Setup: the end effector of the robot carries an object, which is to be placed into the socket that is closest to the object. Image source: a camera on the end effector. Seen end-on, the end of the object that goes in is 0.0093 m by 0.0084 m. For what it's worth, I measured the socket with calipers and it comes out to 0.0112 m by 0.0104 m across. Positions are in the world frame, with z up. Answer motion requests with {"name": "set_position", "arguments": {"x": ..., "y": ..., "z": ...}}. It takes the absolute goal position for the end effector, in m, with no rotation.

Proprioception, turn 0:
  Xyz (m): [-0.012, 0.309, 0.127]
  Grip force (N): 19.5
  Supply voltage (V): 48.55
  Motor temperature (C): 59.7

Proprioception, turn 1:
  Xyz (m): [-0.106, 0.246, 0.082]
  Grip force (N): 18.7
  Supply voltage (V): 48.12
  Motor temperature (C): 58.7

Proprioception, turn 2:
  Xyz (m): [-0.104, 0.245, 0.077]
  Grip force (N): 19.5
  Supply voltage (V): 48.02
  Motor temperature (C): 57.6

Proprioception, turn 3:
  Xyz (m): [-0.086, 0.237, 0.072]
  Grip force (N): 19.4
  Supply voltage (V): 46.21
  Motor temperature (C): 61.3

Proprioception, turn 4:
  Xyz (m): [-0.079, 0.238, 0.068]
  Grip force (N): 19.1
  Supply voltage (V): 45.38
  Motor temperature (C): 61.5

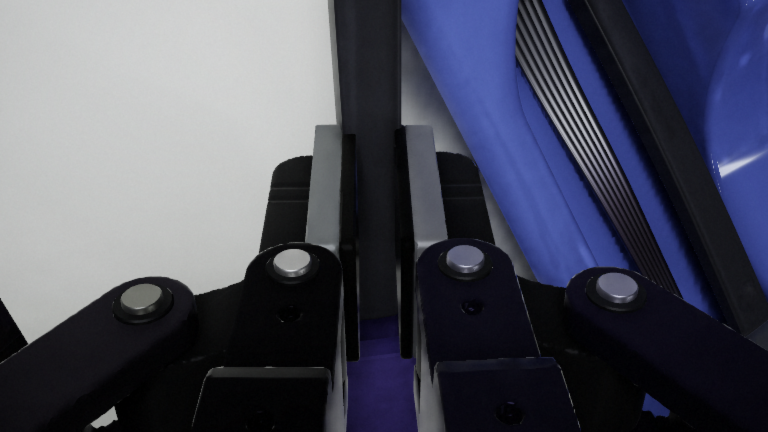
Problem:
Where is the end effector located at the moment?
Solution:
[-0.079, 0.238, 0.068]

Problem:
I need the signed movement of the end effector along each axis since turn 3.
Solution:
[0.007, 0.001, -0.004]
